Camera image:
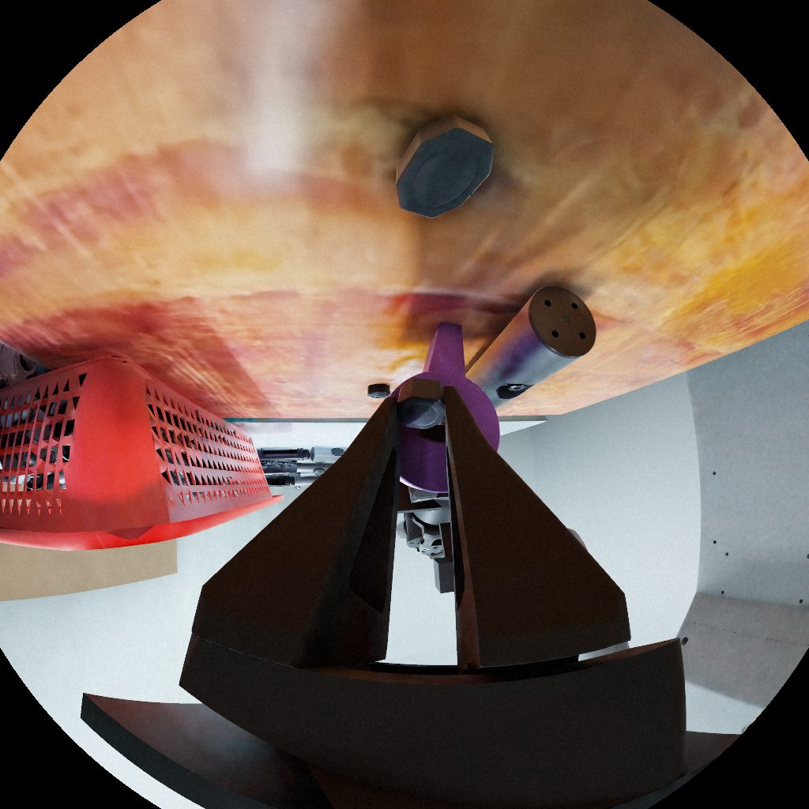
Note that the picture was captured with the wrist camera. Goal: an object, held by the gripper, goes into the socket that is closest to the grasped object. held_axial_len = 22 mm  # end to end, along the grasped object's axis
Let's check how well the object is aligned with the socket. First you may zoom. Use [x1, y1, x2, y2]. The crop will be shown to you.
[340, 340, 490, 490]
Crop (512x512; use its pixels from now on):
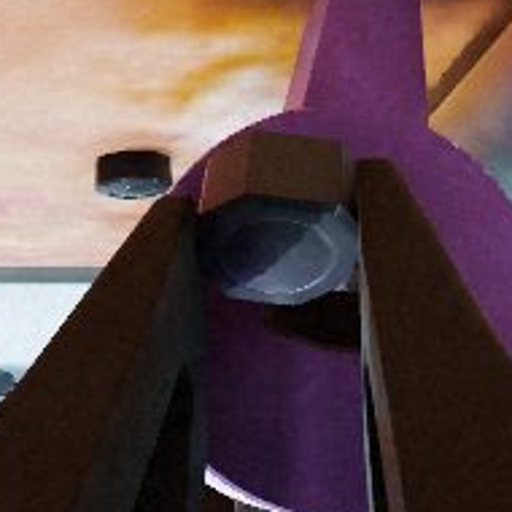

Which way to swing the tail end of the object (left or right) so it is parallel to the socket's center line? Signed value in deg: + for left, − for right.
-1

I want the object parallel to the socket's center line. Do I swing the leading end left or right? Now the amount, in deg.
left, 1°

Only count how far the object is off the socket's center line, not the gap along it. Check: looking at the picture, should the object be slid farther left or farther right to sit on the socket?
Farther right

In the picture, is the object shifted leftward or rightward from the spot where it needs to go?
It's shifted leftward.

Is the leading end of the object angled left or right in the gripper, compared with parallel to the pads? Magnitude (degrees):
left, 12°

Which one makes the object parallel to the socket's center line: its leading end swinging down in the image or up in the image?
up

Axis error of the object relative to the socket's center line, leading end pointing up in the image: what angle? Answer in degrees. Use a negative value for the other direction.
-12

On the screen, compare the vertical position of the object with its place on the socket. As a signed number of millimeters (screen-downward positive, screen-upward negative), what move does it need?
+2.8 mm

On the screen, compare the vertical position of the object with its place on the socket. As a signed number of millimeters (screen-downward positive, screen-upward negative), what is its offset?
-2.8 mm

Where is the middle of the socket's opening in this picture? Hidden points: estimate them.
(349, 307)

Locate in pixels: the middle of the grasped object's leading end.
(264, 273)

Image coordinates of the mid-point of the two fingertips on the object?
(278, 225)

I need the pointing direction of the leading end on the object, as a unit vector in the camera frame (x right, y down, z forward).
[-0.08, 0.42, 0.90]

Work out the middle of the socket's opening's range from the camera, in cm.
11.4 cm

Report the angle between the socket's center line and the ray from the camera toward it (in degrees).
15°

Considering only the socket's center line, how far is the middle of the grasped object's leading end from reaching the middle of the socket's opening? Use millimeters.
Hard to tell from nearly end-on: roughly 0 to 12 mm. A look from the side would help.

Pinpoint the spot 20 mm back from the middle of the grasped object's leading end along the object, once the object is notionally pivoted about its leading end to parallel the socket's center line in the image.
(297, 230)

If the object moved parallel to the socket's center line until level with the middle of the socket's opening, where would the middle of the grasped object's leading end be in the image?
(258, 280)

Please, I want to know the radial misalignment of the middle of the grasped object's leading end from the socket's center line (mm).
9.8 mm
